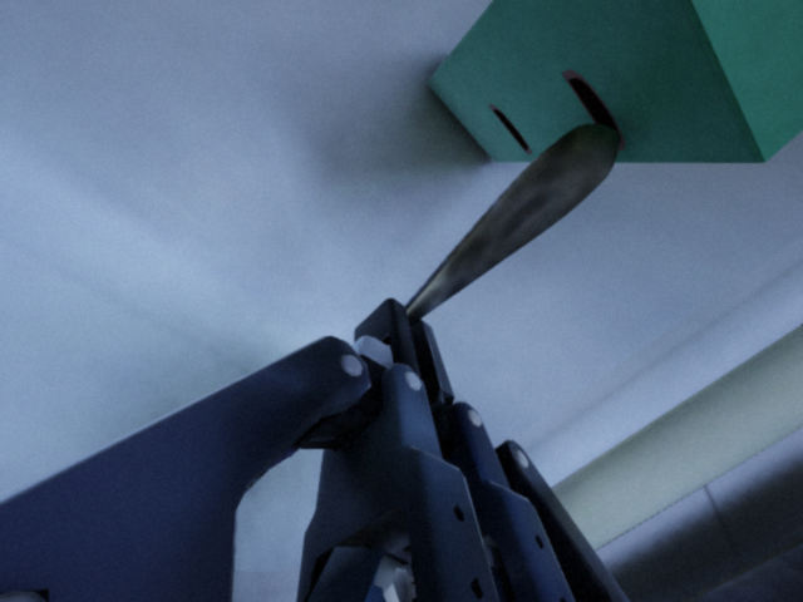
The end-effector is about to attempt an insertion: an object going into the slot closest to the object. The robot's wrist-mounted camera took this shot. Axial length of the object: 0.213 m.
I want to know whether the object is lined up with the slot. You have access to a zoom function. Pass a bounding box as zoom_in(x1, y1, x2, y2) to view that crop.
zoom_in(420, 40, 700, 320)
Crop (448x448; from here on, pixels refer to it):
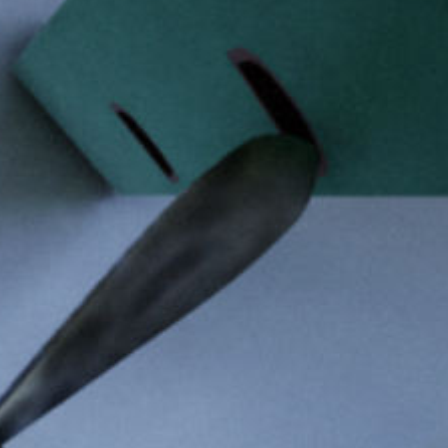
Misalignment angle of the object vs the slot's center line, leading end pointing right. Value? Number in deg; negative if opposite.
5
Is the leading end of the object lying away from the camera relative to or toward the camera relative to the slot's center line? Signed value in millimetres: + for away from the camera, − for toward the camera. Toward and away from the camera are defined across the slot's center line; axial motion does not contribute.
-2
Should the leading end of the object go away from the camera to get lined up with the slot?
yes
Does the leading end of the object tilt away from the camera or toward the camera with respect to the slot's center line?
toward
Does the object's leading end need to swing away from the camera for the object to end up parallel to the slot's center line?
yes
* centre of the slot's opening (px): (285, 115)
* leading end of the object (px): (313, 147)
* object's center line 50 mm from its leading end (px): (98, 335)
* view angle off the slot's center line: 62°
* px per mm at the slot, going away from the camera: 3.2
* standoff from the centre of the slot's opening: 2 mm
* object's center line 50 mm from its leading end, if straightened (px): (112, 349)
